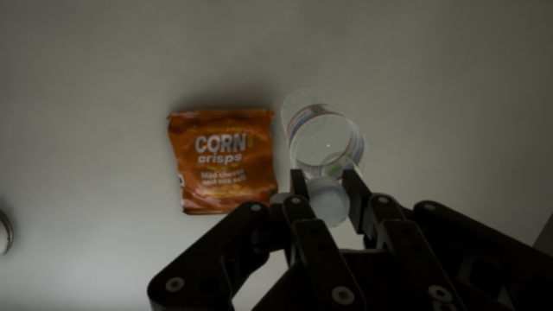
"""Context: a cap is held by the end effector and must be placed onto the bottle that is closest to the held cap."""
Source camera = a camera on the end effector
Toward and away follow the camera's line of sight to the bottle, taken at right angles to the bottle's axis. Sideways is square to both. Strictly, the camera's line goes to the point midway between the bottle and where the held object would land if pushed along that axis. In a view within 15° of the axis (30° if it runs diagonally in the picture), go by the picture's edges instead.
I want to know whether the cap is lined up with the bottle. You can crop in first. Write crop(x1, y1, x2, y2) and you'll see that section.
crop(230, 110, 380, 260)
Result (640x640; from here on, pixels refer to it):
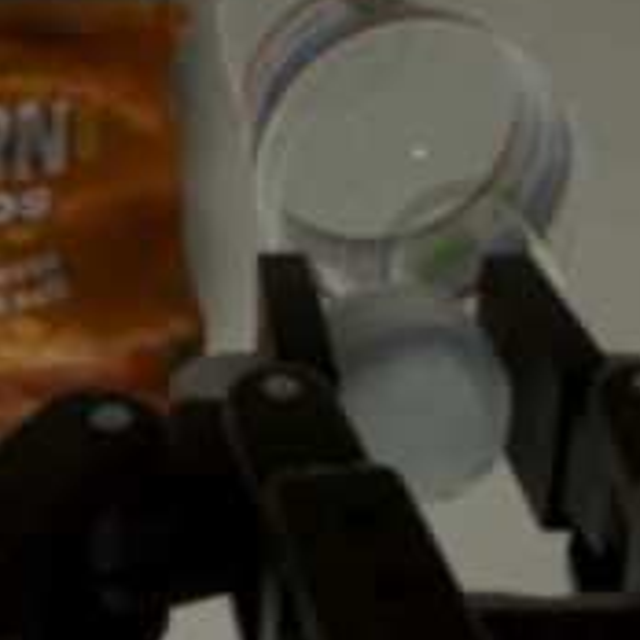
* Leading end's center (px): (390, 373)
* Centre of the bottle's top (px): (465, 263)
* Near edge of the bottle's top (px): (432, 191)
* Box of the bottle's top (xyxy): [378, 183, 551, 339]
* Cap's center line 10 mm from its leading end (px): (405, 406)
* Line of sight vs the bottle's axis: 30°
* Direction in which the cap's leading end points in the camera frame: [-0.05, -0.29, 0.95]
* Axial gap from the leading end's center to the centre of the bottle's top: 35 mm
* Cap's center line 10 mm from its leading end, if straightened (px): (405, 412)
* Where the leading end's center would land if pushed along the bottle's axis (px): (349, 266)
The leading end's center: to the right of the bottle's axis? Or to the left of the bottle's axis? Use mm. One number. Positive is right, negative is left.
-18
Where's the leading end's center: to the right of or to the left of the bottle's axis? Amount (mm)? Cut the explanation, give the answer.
18 mm left
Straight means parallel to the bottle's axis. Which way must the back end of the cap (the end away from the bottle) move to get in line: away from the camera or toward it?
Away from the camera
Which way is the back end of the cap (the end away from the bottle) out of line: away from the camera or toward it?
Toward it
